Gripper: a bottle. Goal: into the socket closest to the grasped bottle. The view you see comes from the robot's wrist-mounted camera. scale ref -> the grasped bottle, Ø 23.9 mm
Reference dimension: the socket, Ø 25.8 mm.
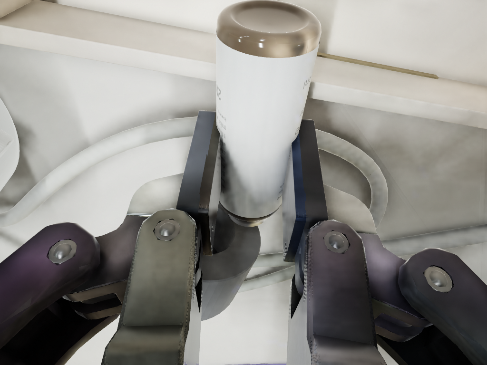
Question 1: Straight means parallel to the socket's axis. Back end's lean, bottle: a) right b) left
b
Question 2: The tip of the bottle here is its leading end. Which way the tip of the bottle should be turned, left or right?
It should be turned to the left.
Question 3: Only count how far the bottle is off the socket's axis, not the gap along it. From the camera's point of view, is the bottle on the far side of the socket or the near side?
The far side
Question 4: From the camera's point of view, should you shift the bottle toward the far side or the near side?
The near side
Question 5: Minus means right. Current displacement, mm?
-13.3 mm
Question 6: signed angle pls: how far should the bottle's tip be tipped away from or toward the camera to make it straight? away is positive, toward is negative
-11°
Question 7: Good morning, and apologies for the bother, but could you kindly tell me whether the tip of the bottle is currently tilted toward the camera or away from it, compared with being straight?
Away
